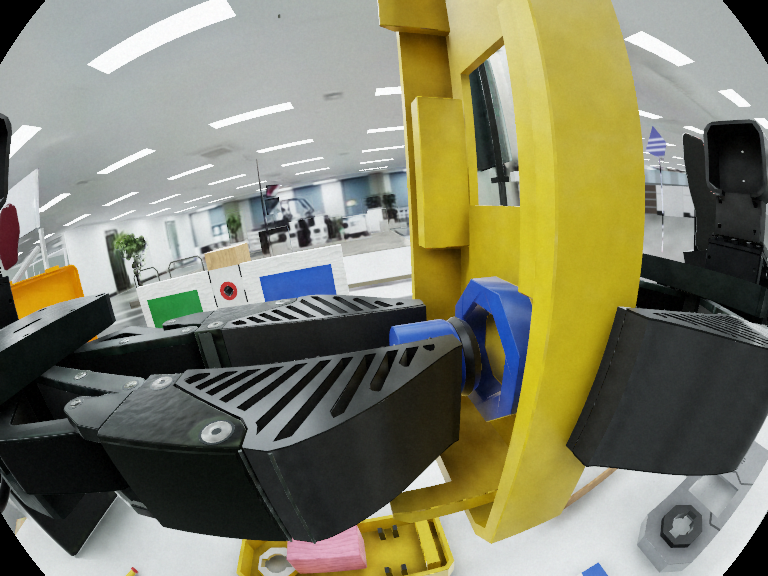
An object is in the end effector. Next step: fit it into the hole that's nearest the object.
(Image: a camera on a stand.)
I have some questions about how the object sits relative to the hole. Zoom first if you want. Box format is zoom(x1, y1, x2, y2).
zoom(420, 260, 580, 420)
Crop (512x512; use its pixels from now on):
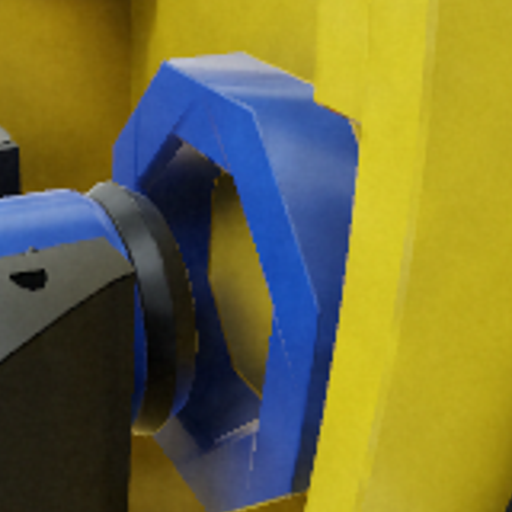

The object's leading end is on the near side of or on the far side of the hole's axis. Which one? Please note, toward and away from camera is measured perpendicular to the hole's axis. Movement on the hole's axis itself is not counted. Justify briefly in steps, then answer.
Leading end at (149, 304), hole at (191, 296)
Gap along the axis ≈ 1.9 mm
Pushed straight in, it lands at (169, 300)
Its miss has a component of 22.2 px to the far side
Scale that way ≈ 4.81 px/mm
Offset = 22.2 / 4.81 = 4.6 mm
Final answer: Far side

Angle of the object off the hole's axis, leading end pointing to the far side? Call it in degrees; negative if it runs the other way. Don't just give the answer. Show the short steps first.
If it were straight, the object would be seen about 68° from end-on
It's seen about 69° from end-on
Its tail end leans 69 - 68 = 1° to the far side, so its leading end points to the near side
Final answer: -1

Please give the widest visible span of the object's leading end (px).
242

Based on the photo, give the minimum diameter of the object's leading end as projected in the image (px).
88

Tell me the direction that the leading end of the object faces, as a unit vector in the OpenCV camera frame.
[0.98, -0.12, 0.13]
